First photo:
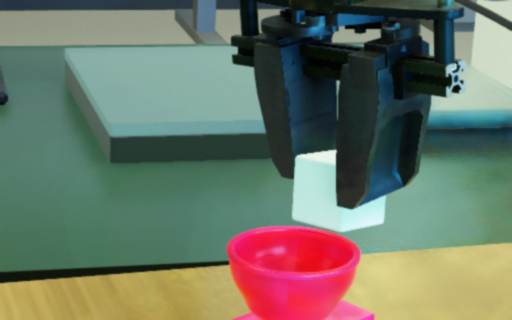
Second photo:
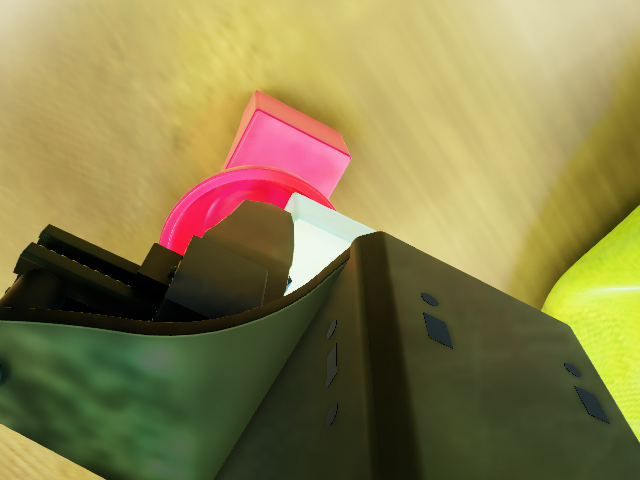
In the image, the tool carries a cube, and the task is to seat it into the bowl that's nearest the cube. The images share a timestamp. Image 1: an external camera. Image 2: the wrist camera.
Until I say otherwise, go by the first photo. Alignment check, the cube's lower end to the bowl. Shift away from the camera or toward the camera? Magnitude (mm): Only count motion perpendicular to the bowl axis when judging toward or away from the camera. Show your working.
The first photo: leading end at (337, 222), bowl at (293, 249)
The second photo: leading end at (315, 256), bowl at (255, 261)
Let g be the gap along the axis, d the offset away from the first photo's camera, and s the offset to the right in the first photo
s ≈ 14.8 mm
In the first photo it looks 10.3 mm out along the axis: 0.93 g + 0.36 d - 0.01 s = 10.3
In the second photo it looks -0.9 mm out along the axis: 0.42 g - 0.88 d - 0.23 s = -0.9
Solving: g = 10.4 mm, d = 2.1 mm
So: 2.1 mm toward
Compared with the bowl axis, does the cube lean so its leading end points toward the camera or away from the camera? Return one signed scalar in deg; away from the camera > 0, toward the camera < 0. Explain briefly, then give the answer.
Leading end at (337, 222)
10 mm back along its center line: (339, 194)
If it were straight, that would be at (339, 195)
The difference has a component of 1.1 px away from the camera
At about 0.93 px/mm, that's 1.1 / 0.93 = 1.2 mm
Its tail end leans asin(1.2 / 10) = 7° that way, so its leading end points toward the camera
So: -7
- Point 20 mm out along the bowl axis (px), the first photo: (296, 195)
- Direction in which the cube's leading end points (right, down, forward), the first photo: [-0.05, 0.98, 0.18]
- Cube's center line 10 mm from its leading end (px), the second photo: (317, 270)
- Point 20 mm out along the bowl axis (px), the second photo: (255, 300)
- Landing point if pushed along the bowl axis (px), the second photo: (311, 239)
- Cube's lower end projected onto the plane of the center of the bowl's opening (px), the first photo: (336, 249)
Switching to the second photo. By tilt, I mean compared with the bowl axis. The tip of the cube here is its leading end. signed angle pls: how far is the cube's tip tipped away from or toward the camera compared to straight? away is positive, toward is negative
+7°
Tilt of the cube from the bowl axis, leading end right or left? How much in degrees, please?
1° right
